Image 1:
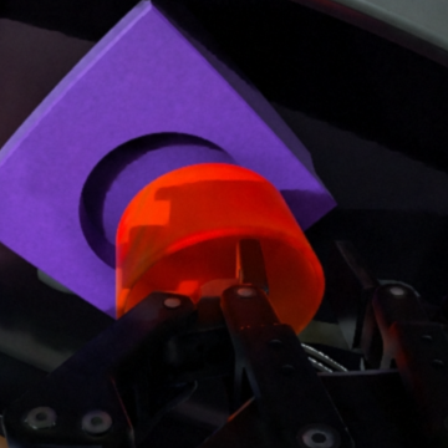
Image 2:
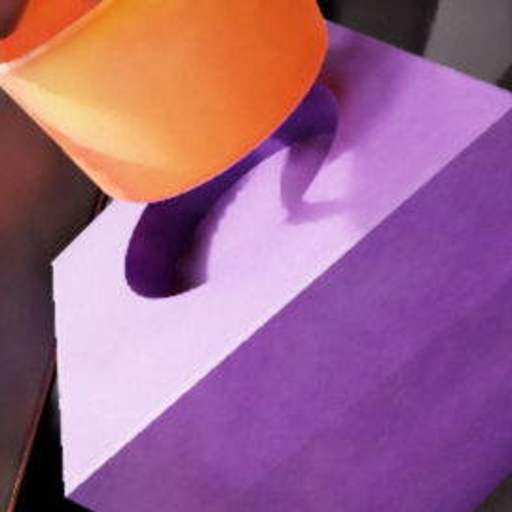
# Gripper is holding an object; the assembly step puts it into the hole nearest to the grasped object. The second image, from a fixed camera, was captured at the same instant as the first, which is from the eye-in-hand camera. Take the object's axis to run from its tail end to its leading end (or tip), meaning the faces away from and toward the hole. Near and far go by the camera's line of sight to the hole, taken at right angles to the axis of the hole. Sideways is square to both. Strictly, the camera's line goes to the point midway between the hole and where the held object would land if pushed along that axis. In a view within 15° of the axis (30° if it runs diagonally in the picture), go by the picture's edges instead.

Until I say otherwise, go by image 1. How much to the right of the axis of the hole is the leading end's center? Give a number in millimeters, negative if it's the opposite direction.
10.9

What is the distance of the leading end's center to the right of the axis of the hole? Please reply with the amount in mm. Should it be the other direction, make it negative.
10.9

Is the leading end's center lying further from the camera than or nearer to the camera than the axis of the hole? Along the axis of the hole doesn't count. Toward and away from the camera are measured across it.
further

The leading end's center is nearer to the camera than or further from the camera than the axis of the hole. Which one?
further

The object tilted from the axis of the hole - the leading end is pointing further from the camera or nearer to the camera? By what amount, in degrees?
nearer, 7°

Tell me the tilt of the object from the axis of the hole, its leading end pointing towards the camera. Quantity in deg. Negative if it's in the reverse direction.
7

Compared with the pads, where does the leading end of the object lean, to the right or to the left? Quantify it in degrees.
left, 11°
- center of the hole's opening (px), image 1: (166,213)
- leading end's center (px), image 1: (203,233)
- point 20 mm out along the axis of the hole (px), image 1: (170,247)
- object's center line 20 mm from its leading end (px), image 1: (214,276)
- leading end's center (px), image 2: (211,111)
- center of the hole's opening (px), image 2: (221,186)
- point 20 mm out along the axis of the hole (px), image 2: (156,118)
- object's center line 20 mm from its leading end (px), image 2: (155,27)
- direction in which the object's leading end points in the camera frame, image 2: [0.52, 0.56, 0.64]
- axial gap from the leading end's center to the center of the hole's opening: 10.7 mm
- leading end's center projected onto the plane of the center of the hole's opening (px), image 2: (243,147)
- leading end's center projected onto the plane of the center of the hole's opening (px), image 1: (198,216)
